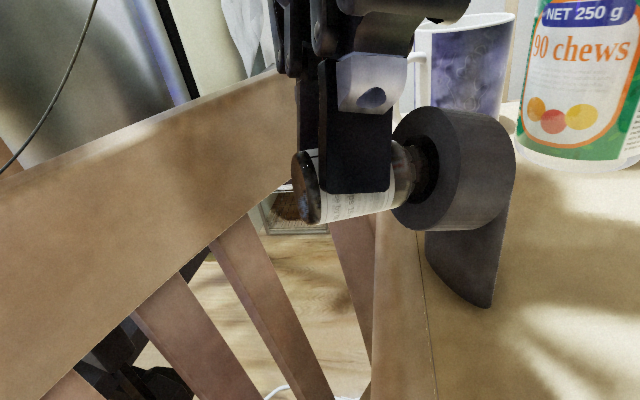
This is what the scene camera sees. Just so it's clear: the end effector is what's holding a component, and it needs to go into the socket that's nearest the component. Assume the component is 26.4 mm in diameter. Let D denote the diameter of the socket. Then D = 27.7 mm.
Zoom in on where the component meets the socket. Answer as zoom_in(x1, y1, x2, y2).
zoom_in(230, 10, 490, 270)
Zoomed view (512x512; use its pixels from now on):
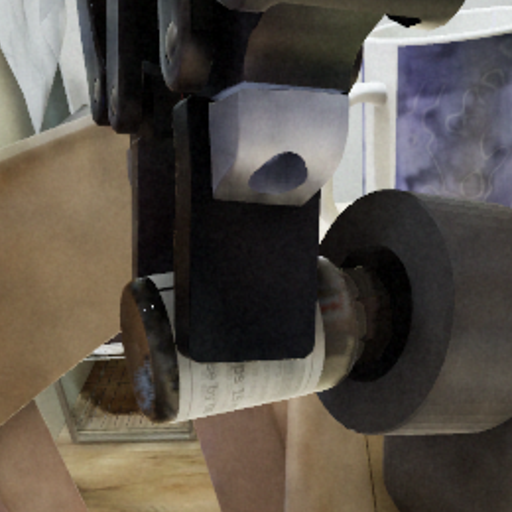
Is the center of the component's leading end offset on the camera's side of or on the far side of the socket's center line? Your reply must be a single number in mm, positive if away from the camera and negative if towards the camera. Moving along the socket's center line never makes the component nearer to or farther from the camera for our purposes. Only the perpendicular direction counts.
-3
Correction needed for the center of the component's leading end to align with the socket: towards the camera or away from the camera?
Away
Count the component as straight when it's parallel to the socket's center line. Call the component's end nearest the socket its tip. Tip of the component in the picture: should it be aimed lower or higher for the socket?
lower
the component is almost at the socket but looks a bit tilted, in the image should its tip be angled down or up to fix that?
its tip should be angled down.
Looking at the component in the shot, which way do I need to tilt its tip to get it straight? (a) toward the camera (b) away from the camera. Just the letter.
b
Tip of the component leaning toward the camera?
Yes
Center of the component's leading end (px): [364, 313]
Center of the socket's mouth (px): [364, 313]
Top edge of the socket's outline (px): [370, 243]
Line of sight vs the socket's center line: 53.4 degrees
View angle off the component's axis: 58.2 degrees
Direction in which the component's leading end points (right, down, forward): [0.95, -0.18, 0.26]
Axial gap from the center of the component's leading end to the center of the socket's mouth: 2 mm
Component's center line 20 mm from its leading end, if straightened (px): [273, 308]
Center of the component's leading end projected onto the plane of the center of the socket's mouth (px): [374, 313]
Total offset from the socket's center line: 3 mm
